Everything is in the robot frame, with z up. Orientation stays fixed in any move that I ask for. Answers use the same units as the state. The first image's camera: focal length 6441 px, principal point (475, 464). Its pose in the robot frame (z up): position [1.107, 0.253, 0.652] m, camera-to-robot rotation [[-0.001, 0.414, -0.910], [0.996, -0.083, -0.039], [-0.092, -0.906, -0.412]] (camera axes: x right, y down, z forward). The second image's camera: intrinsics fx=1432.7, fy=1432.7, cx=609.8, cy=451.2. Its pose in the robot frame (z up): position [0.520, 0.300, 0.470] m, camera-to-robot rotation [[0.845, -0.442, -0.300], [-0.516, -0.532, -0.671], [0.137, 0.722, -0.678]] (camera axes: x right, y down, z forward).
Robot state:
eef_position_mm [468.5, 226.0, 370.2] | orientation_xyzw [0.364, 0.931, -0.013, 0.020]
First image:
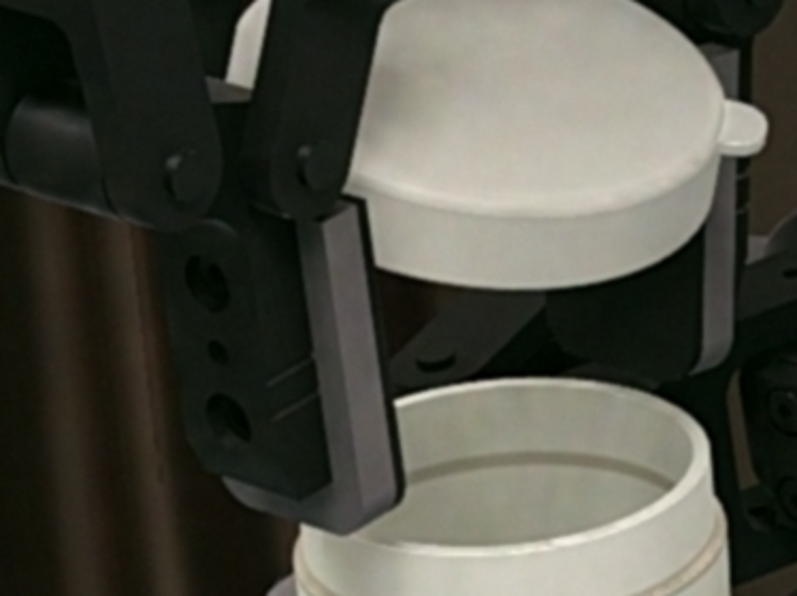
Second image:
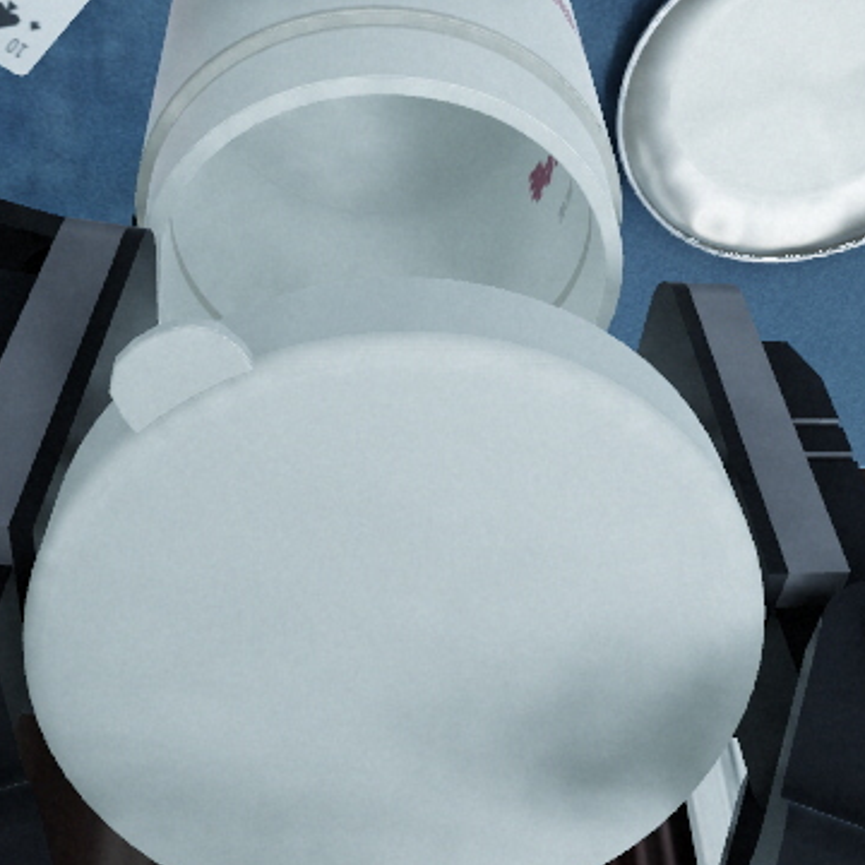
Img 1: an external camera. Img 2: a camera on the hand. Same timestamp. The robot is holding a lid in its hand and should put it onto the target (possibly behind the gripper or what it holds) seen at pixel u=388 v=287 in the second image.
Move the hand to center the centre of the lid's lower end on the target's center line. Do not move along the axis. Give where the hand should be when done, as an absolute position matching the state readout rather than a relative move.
[468.7, 226.5, 370.2]
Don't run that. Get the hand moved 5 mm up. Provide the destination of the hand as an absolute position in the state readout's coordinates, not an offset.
[468.5, 226.0, 375.2]
